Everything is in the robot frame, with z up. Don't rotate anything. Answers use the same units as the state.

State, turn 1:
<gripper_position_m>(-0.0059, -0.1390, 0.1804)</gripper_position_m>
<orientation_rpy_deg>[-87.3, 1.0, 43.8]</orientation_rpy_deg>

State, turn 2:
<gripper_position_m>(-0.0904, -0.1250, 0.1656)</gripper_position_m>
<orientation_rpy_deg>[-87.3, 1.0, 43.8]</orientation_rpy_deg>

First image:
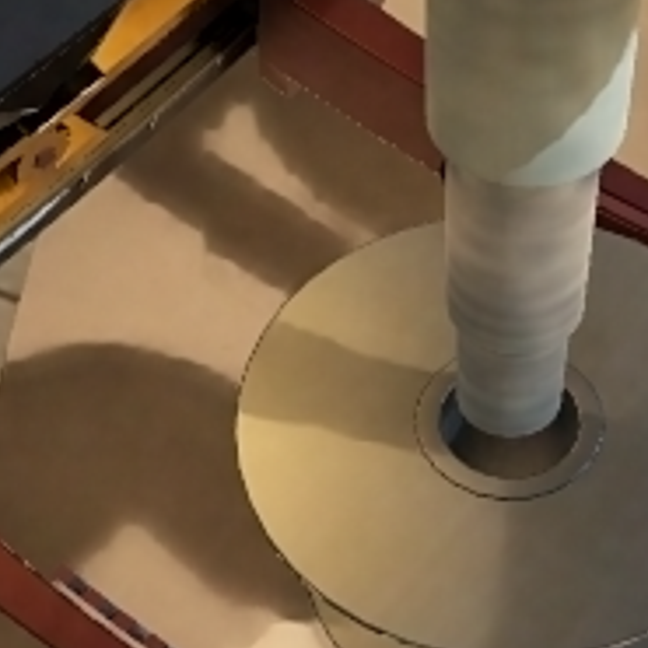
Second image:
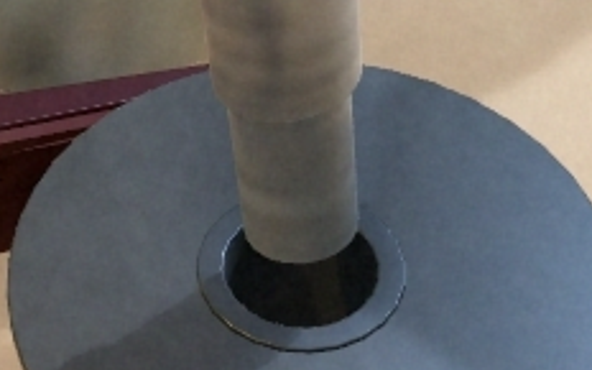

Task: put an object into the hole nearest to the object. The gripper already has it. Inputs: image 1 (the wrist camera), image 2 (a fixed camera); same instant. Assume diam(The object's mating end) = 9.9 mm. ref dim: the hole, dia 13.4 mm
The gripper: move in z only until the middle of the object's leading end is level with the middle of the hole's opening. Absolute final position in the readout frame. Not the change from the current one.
(-0.0904, -0.1250, 0.1600)

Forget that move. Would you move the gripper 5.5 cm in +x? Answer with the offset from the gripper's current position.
(0.0550, 0.0000, 0.0000)
